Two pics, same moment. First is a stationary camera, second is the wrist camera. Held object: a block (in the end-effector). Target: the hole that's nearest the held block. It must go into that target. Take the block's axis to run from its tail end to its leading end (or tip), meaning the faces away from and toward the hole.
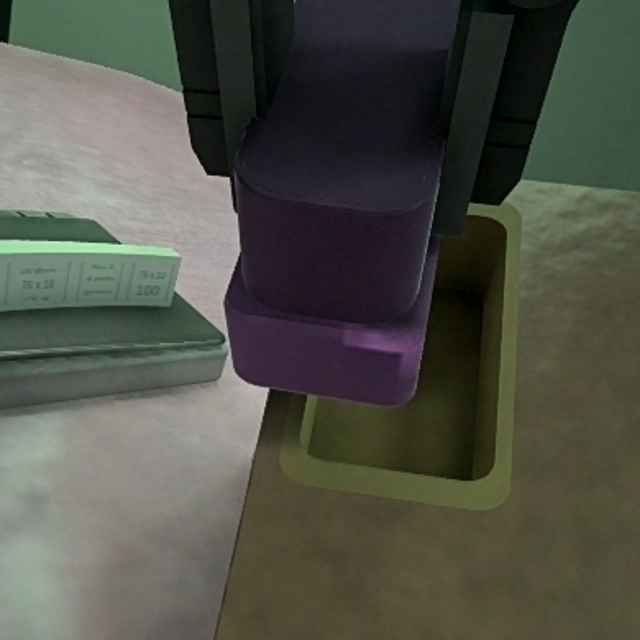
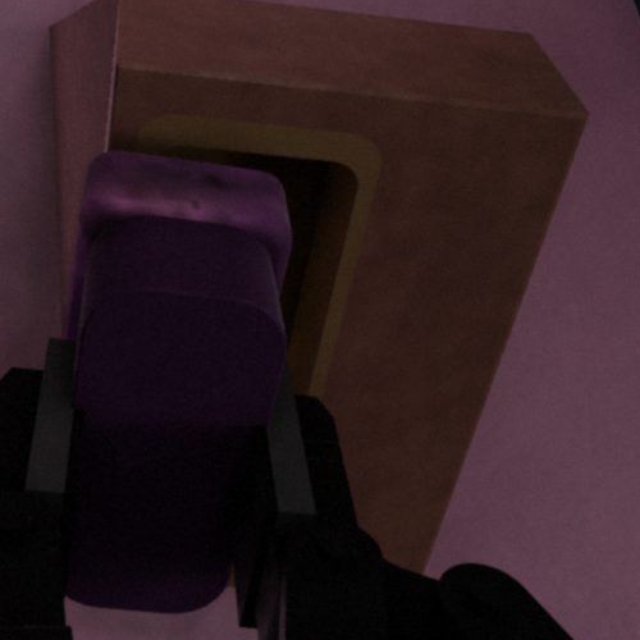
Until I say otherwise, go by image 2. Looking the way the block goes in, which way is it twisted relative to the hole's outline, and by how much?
Clockwise, 2°

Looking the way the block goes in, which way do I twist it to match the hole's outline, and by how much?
Counterclockwise, 2°

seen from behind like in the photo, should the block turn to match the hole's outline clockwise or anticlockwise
anticlockwise

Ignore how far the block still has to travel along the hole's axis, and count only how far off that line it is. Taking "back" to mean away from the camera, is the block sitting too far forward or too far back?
too far forward

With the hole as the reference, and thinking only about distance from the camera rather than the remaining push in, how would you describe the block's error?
Closer to the camera than the target

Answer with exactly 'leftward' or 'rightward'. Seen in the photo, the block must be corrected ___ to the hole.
rightward

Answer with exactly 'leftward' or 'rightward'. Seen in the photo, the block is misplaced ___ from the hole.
leftward

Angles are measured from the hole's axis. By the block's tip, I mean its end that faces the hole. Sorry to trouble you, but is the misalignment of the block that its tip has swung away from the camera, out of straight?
Yes

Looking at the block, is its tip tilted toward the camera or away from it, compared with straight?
away
